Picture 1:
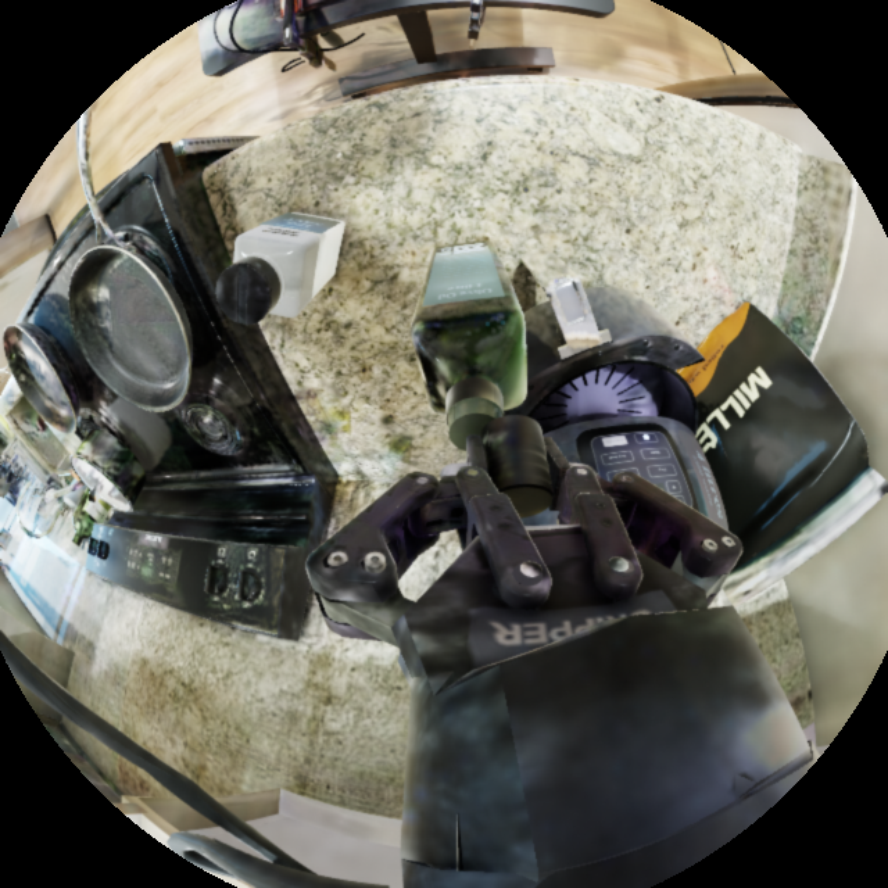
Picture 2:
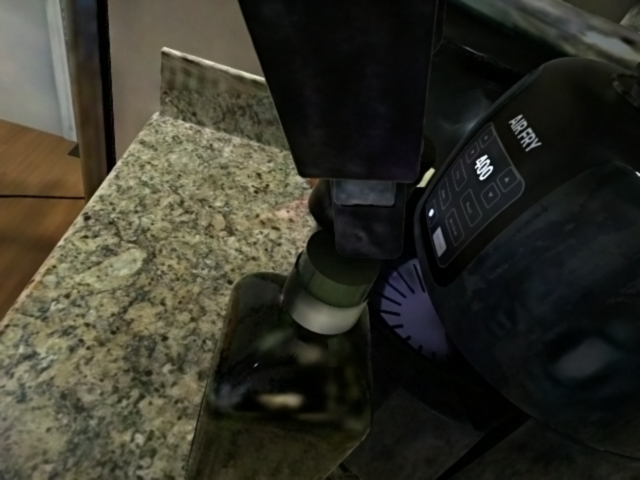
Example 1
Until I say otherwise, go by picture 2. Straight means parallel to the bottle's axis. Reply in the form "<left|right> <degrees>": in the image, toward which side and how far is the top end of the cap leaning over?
right 6

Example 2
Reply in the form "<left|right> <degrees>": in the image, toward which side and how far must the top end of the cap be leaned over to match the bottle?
left 6

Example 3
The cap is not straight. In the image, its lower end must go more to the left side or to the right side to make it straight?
right

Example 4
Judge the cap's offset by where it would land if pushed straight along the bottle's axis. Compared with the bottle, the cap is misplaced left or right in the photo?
Left

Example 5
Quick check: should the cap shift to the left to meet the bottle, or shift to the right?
It should shift to the right.

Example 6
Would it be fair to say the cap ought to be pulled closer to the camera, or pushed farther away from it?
pulled

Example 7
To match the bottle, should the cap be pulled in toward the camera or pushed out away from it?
Pulled in

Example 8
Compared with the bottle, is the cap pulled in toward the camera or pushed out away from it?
Pushed out
